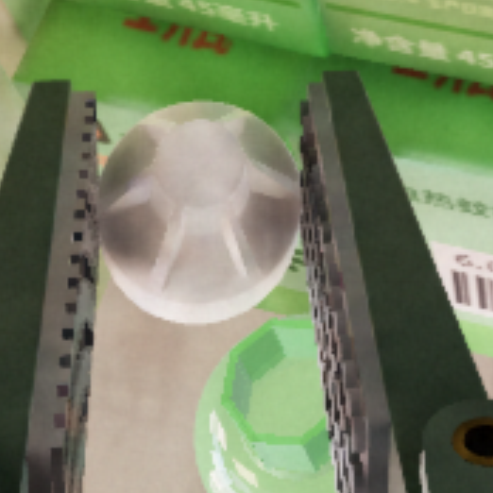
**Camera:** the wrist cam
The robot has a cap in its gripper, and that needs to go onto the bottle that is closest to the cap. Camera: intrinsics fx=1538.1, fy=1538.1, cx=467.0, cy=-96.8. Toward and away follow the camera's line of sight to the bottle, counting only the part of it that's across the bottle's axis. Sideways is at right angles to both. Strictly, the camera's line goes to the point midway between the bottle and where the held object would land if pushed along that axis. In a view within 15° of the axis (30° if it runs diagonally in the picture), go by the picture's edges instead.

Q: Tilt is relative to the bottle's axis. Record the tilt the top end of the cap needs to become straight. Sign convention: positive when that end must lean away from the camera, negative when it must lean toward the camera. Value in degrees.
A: 16°

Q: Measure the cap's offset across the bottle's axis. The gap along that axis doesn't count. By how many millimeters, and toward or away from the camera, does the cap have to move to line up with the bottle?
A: 8.1 mm toward the camera.

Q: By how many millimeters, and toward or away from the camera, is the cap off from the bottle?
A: 8.1 mm away from the camera.

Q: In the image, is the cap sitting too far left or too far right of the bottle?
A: Left

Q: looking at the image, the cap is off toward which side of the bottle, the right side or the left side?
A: the left side

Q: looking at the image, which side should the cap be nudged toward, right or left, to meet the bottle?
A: right

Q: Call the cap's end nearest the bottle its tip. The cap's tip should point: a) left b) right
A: b

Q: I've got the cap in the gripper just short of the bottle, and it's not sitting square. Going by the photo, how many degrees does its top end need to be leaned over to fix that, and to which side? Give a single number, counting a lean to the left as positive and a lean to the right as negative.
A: 4°

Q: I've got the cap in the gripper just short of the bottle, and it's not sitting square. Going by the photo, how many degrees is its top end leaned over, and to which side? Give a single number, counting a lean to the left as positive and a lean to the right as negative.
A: -4°
